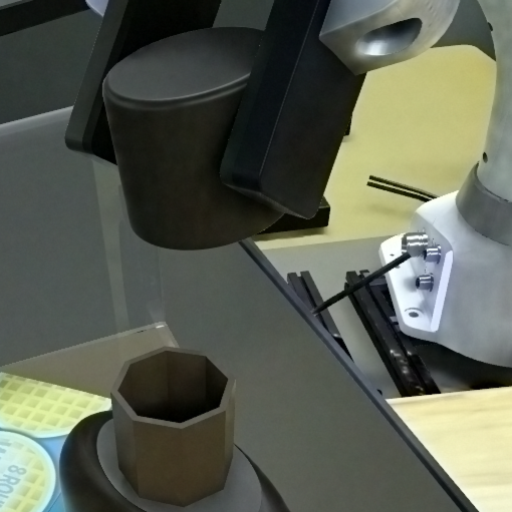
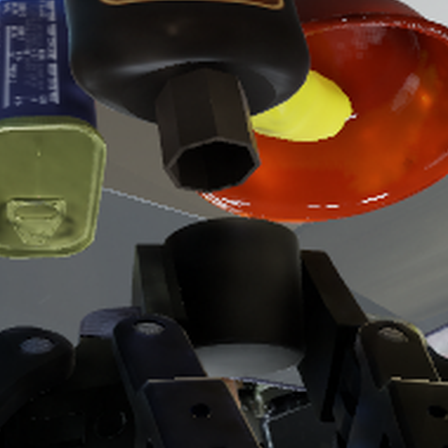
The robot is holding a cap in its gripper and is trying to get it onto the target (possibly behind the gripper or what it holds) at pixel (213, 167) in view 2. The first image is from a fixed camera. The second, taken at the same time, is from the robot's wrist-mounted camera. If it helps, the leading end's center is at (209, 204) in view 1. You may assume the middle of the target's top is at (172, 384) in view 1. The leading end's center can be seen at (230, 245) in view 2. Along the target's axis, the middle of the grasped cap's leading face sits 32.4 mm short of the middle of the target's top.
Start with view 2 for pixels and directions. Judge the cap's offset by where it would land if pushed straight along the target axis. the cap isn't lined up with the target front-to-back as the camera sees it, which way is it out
forward, toward the camera

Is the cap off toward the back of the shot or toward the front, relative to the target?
Toward the front
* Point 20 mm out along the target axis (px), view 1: (169, 304)
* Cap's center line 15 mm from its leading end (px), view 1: (197, 128)
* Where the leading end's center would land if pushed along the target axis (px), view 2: (209, 129)

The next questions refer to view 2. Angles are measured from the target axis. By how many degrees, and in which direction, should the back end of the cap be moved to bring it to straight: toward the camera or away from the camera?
5°, toward the camera
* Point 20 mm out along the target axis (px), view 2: (224, 233)
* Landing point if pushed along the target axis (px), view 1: (209, 340)
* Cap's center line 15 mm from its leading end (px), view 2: (233, 310)

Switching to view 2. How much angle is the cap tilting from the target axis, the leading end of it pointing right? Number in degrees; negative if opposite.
7

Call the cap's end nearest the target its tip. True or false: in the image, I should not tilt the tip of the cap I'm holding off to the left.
False
